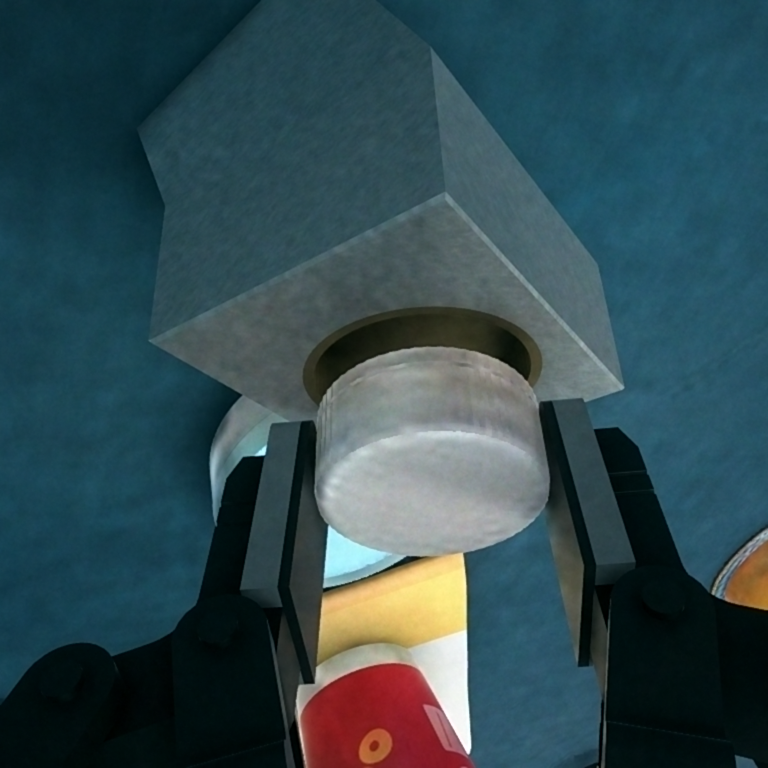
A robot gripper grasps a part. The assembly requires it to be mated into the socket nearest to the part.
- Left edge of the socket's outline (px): (314, 385)
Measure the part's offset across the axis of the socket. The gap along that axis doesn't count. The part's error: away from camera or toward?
Toward the camera.
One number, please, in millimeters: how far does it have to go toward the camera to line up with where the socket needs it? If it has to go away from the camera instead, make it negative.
-2.3 mm
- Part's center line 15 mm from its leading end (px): (432, 492)
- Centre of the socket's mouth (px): (422, 377)
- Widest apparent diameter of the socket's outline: 218 px
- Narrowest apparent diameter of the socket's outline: 113 px
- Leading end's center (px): (427, 420)
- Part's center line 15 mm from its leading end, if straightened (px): (433, 499)
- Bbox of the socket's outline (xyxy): [313, 313, 531, 427]
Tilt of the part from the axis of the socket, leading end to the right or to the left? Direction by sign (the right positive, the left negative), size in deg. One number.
0
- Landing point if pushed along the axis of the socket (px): (423, 370)
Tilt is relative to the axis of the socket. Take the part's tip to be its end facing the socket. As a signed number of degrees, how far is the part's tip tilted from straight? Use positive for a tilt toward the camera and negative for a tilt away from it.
-9°
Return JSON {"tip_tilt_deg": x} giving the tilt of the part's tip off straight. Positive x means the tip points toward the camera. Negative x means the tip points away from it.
{"tip_tilt_deg": -9}
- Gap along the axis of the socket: 1.02 cm
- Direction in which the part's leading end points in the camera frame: [-0.02, -0.77, 0.64]
